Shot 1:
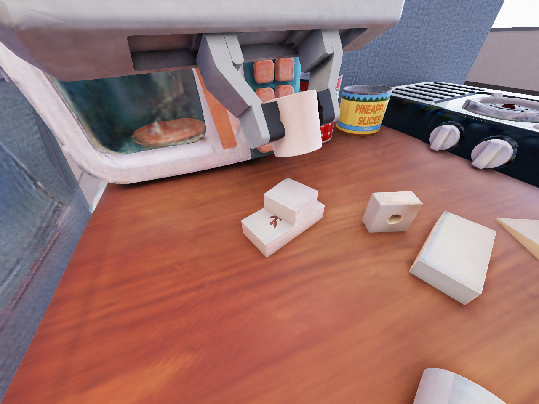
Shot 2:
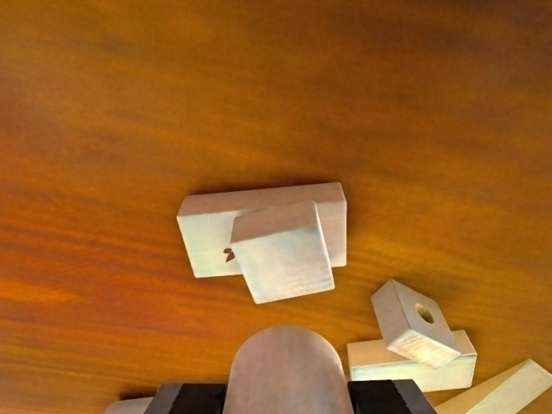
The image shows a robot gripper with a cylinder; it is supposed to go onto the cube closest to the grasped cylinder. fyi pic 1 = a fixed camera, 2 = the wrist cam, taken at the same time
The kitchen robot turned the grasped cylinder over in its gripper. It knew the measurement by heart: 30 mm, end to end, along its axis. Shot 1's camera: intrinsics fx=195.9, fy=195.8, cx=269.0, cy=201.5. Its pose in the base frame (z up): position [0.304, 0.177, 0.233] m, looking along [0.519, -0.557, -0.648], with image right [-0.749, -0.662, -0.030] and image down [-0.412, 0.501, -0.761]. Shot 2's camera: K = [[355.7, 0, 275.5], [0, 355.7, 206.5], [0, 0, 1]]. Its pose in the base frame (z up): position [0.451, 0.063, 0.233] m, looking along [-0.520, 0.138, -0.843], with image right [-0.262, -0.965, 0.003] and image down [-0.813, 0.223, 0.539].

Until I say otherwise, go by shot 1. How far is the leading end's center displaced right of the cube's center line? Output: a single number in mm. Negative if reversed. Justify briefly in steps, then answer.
Leading end at (297, 150), cube at (290, 192)
Gap along the axis ≈ 35.6 mm
Pushed straight on, it lands at (294, 195)
Its miss has a component of 3.9 px right
Scale that way ≈ 1.37 px/mm
Offset = 3.9 / 1.37 = 2.8 mm
Final answer: 2.8
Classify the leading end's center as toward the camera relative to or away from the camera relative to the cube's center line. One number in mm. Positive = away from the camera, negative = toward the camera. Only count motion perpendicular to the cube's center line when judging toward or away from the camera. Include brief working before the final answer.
Shot 1: leading end at (297, 150), cube at (290, 192)
Shot 2: leading end at (286, 374), cube at (284, 267)
Let g be the gap along the axis, d the offset away from shot 1's camera, and s the offset to the right in shot 1
s ≈ 2.9 mm
In shot 1 it looks 25.9 mm out along the axis: 0.79 g + 0.61 d - 0.01 s = 25.9
In shot 2 it looks 27.4 mm out along the axis: 0.67 g - 0.54 d + 0.5 s = 27.4
Solving: g = 35.7 mm, d = -3.7 mm
Final answer: -3.7
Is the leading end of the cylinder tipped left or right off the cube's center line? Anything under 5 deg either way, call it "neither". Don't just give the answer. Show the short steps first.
Leading end at (297, 150)
20 mm back along its center line: (292, 115)
If it were straight, that would be at (300, 116)
The difference has a component of 8.1 px left
At about 1.81 px/mm, that's 8.1 / 1.81 = 4.5 mm
Its rear end leans asin(4.5 / 20) = 13° that way, so its leading end points right
Final answer: Right
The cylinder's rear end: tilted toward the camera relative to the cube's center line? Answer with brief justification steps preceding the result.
If it were straight, the cylinder would be seen about 64° from end-on
It's seen about 79° from end-on
Its rear end leans 79 - 64 = 15° away from the camera, so its leading end points toward the camera
Final answer: No
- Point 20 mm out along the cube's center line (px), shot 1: (292, 169)
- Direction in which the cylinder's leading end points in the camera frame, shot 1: [0.22, 0.89, 0.40]
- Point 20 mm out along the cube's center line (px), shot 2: (286, 314)
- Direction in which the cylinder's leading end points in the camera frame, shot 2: [0.01, -0.23, 0.97]
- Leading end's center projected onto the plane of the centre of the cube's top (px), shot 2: (283, 278)
